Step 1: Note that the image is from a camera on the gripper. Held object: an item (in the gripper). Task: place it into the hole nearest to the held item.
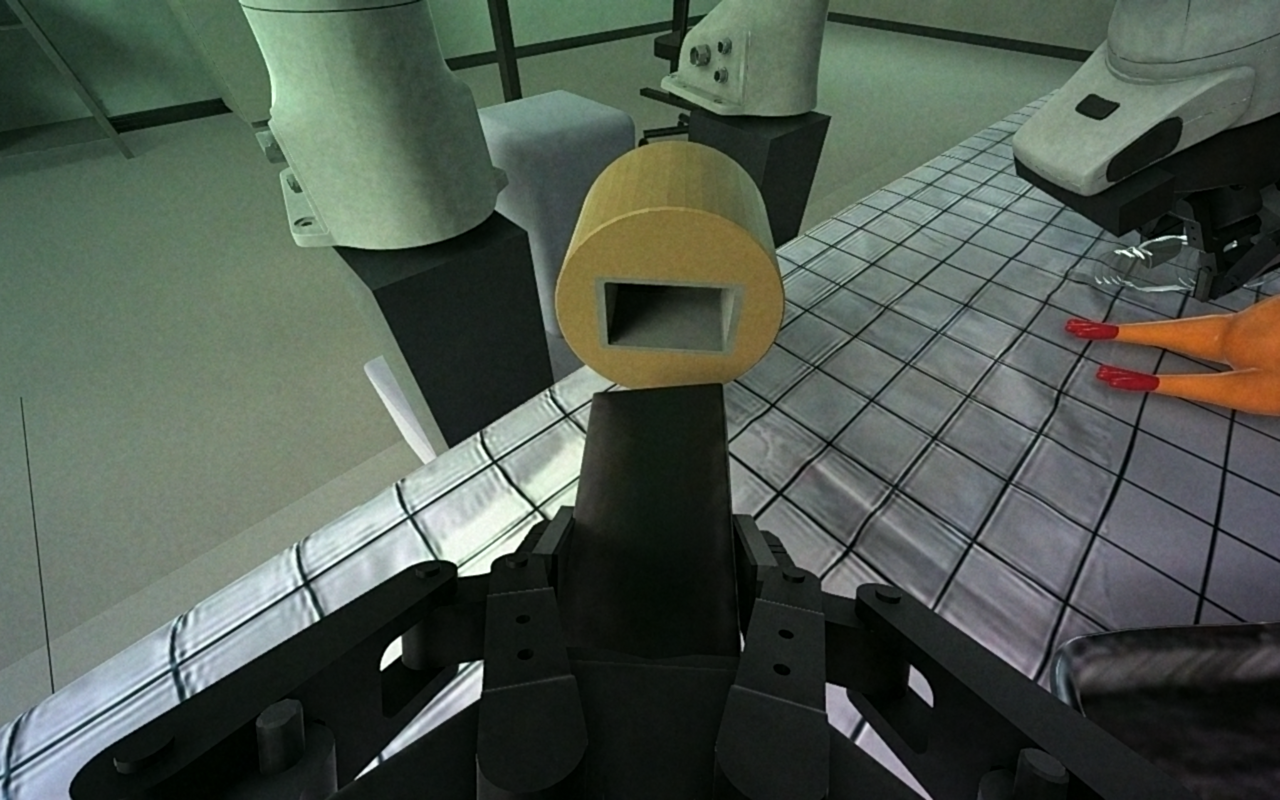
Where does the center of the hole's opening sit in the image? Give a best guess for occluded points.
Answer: (667, 318)
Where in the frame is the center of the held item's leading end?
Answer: (662, 411)
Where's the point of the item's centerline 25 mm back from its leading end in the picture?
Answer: (660, 466)
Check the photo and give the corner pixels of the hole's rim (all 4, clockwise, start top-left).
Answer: (604, 281), (736, 288), (724, 351), (607, 344)
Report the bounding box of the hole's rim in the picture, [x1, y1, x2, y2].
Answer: [604, 281, 736, 351]
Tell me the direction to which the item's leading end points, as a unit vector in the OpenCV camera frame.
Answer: [0.06, -0.74, 0.67]
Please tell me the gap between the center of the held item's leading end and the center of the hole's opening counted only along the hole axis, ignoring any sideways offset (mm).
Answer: 30.8
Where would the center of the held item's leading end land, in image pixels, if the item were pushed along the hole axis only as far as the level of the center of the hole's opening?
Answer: (665, 358)
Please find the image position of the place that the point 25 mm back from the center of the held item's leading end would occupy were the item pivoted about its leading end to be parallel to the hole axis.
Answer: (659, 465)
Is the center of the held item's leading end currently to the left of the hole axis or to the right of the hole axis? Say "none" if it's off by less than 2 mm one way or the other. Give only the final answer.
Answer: none
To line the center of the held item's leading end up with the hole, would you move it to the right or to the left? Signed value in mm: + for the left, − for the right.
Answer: 0.0
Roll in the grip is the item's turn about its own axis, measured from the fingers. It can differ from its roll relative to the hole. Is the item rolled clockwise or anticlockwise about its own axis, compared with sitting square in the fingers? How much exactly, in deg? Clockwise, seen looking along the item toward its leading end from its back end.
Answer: 10.6 degrees anticlockwise
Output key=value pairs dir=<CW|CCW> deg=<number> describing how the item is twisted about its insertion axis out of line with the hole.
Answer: dir=CCW deg=11.2
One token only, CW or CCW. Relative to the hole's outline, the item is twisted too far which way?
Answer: CCW
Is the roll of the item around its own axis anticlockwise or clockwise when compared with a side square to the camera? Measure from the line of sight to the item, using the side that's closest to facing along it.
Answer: anticlockwise
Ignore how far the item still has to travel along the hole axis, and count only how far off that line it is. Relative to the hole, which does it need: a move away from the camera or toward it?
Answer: toward
